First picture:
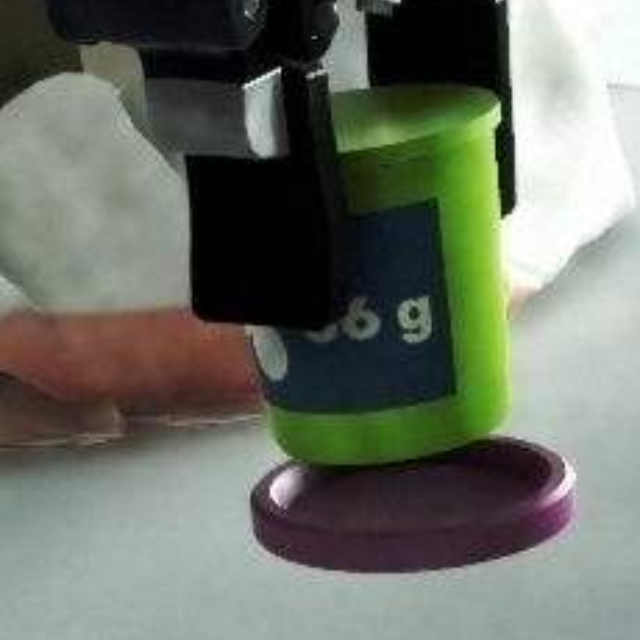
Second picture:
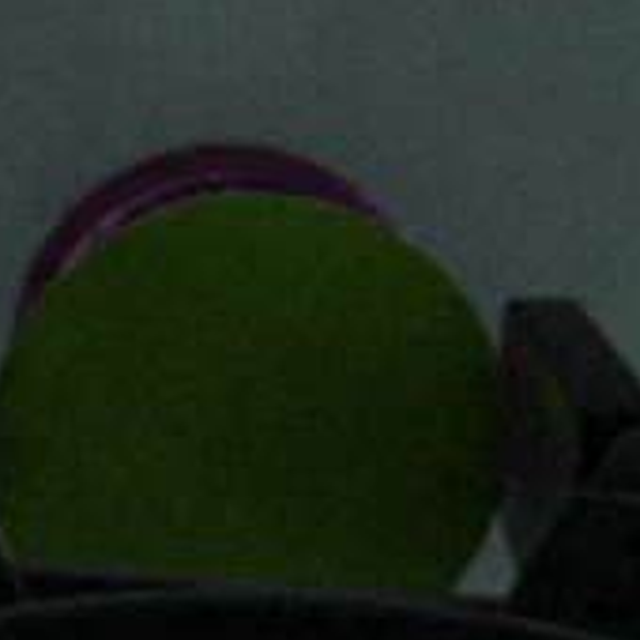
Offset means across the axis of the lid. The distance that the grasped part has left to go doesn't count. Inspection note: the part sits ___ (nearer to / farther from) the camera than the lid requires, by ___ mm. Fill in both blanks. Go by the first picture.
Farther from, 1.9 mm

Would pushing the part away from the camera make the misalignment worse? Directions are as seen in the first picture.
Yes

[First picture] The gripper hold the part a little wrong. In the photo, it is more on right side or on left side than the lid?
Left side

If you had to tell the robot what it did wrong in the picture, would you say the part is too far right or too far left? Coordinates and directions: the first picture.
I'd say it's too far left.

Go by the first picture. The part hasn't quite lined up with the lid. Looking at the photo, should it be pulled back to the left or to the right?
It should be pulled back to the right.

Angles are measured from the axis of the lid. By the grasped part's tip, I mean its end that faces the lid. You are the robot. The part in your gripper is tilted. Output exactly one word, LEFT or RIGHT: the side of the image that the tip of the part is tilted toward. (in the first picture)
RIGHT
